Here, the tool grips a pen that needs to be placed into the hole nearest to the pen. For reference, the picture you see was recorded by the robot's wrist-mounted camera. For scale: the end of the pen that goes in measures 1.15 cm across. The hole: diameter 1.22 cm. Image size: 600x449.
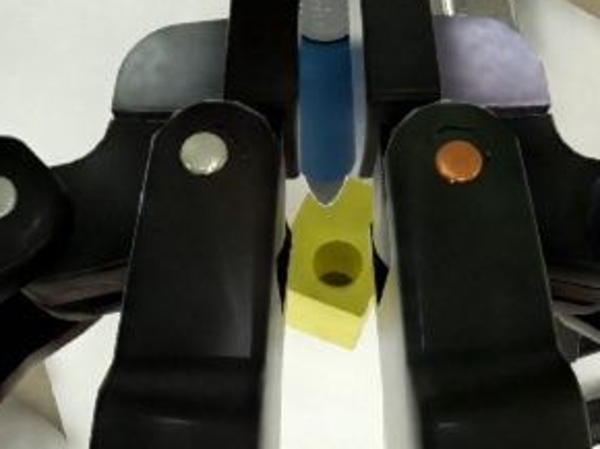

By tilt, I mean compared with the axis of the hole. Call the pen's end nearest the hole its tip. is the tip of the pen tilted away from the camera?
no

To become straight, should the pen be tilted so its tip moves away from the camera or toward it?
It should be tilted so its tip moves away from the camera.

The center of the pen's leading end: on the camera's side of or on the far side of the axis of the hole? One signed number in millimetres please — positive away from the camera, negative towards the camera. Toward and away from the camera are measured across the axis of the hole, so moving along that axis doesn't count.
4

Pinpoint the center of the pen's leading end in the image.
(325, 197)

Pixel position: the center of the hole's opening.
(337, 263)

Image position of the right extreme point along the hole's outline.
(363, 264)

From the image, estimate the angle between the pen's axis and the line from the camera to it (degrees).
29

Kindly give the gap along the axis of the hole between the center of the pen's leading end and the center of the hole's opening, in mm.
34

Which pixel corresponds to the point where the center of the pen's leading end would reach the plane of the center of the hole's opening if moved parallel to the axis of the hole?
(323, 248)

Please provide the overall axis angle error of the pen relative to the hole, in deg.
7
